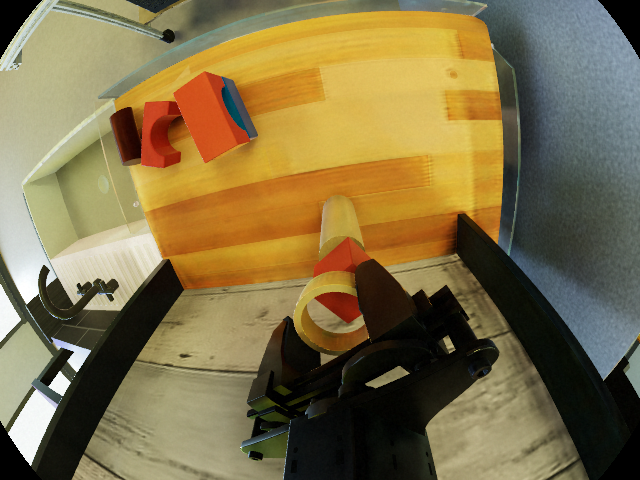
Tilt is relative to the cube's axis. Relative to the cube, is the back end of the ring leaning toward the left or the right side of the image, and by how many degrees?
Toward the left side, 5 degrees
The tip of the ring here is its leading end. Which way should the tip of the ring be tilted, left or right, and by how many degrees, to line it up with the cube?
Left, 5 degrees
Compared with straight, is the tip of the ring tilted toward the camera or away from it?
The tip is tilted 10° away from the camera.
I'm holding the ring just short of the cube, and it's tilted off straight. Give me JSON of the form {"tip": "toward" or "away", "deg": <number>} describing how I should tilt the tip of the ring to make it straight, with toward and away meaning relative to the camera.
{"tip": "toward", "deg": 10}
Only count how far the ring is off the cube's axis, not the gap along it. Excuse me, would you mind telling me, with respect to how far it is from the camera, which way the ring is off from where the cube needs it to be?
Too far from the camera
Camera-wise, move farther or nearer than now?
Nearer
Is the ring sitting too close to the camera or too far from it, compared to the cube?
Too far
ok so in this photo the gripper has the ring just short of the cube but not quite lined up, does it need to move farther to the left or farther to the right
farther to the right
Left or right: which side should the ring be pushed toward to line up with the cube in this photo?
right
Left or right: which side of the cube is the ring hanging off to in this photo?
left
